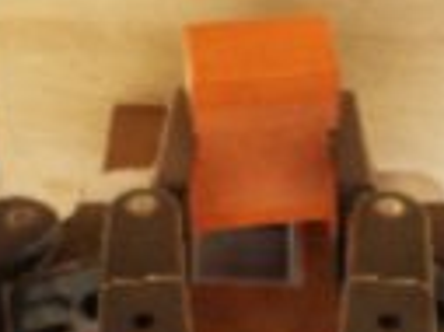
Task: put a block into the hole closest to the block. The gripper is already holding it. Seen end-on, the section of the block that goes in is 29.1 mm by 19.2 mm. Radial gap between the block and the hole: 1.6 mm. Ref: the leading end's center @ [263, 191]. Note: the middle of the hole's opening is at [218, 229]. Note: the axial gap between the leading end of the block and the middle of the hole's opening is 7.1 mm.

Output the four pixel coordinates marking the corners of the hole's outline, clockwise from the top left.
[146, 182], [293, 189], [297, 280], [135, 273]
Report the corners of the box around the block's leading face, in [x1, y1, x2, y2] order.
[191, 154, 340, 233]
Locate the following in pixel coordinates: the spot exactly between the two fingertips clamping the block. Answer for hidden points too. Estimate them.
[266, 126]
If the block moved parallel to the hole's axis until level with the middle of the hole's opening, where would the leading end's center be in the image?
[261, 214]
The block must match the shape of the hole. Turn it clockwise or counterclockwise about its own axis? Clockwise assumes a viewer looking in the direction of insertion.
Clockwise
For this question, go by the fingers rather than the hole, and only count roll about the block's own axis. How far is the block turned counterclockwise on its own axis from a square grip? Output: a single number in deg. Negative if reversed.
+8
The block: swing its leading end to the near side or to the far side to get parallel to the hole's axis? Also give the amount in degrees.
5° to the far side
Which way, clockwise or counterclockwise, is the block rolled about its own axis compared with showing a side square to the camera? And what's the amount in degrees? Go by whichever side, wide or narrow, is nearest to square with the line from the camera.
8° counterclockwise
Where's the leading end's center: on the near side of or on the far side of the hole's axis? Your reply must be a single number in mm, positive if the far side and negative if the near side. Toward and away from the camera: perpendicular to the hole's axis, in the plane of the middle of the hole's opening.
+4.6
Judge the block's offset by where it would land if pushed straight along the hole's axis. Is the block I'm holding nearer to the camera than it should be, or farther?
It's farther than it should be.
